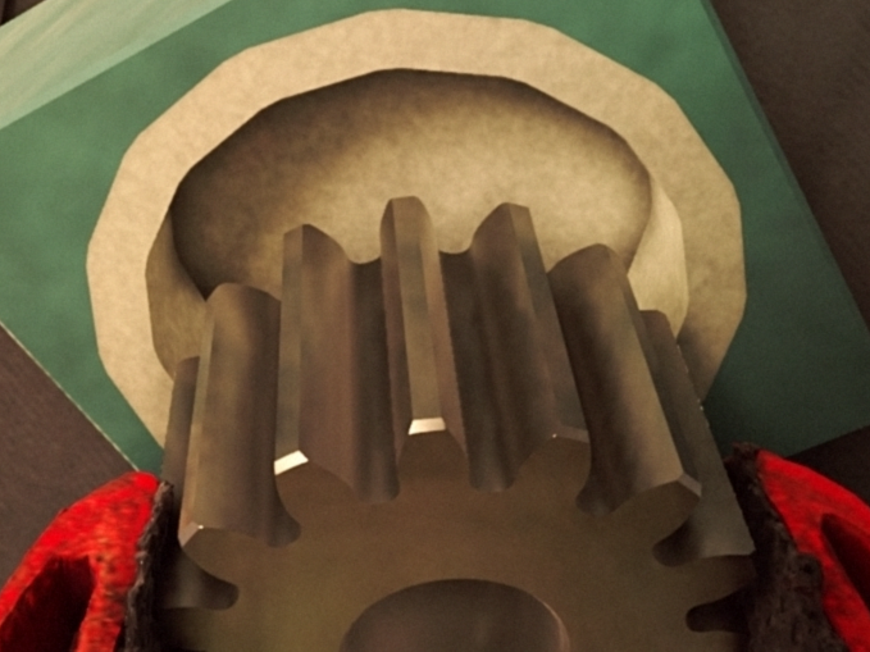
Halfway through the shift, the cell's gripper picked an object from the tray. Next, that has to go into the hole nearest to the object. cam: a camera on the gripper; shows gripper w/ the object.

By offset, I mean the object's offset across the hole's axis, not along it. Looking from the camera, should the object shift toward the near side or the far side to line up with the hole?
Near side
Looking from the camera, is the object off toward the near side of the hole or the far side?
Far side
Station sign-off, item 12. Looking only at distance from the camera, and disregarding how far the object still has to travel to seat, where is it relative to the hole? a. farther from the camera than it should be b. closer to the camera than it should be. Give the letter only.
a
